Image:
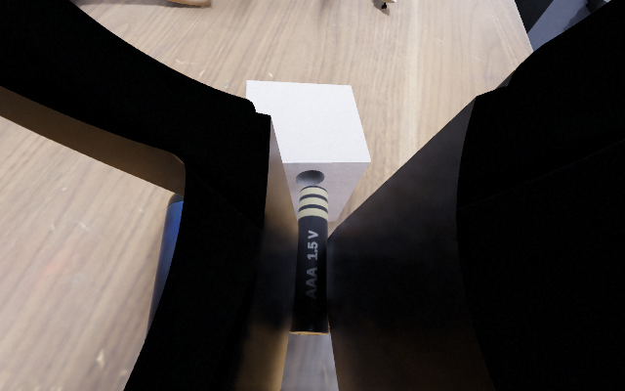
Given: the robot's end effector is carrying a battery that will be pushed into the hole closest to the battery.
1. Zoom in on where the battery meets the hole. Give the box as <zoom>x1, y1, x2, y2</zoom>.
<zoom>210, 120, 400, 310</zoom>
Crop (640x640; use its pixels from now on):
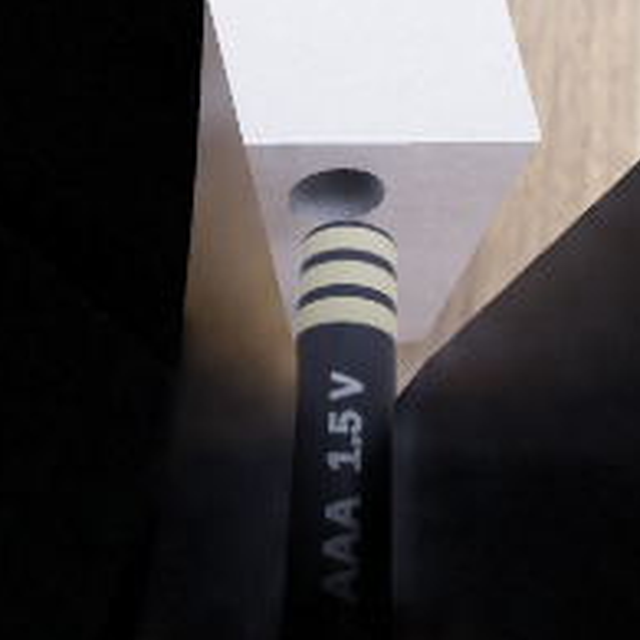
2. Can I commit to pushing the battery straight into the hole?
Not yet. Swing the battery's tail end 8° right and 7° farther from the camera, pivoting on its leading end. Move the battery 1 mm left and 3 mm farther from the camera. Then slide it straight in.
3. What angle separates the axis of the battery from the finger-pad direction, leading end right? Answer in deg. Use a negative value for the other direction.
0
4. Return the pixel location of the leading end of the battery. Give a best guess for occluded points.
[348, 239]
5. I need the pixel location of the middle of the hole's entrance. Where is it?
[336, 196]
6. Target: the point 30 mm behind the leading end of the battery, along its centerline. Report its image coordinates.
[339, 525]
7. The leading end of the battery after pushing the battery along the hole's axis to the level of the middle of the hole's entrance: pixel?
[341, 180]
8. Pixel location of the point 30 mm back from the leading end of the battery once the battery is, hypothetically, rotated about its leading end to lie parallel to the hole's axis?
[385, 532]
